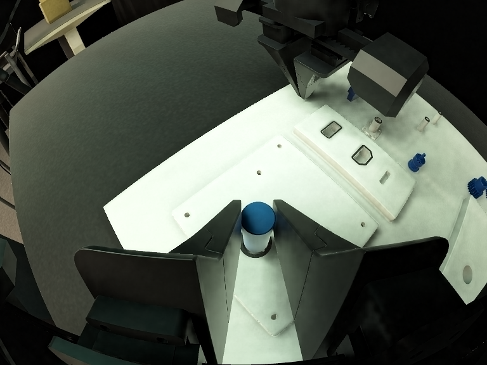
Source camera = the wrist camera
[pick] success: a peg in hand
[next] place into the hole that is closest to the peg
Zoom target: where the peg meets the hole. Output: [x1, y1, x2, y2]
[210, 180, 310, 280]
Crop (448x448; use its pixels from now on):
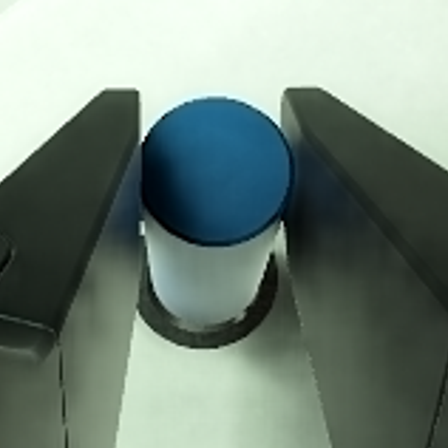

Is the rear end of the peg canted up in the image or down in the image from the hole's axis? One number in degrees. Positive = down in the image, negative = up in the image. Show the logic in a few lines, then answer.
Bottom at (206, 272)
30 mm back along its center line: (211, 218)
If it were straight, that would be at (213, 214)
The difference has a component of 4.6 px down in the image
At about 8.21 px/mm, that's 4.6 / 8.21 = 0.6 mm
Its rear end leans asin(0.6 / 30) = 1° that way, so its bottom points up in the image
Answer: +1

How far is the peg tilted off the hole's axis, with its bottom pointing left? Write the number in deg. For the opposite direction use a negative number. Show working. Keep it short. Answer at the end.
Bottom at (206, 272)
30 mm back along its center line: (211, 218)
If it were straight, that would be at (213, 214)
The difference has a component of 3.0 px left
At about 8.6 px/mm, that's 3.0 / 8.6 = 0.3 mm
Its rear end leans asin(0.3 / 30) = 1° that way, so its bottom points right
Answer: -1

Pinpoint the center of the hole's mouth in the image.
(203, 276)

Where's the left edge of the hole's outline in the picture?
(144, 276)

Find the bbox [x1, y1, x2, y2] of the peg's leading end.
[151, 219, 260, 325]

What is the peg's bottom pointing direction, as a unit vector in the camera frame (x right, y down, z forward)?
[0.03, 0.45, 0.89]

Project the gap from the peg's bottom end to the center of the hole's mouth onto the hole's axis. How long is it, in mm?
Unclear from nearly end-on: roughly 0 to 16 mm. A side view would settle it.

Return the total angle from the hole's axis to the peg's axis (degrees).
1 degree
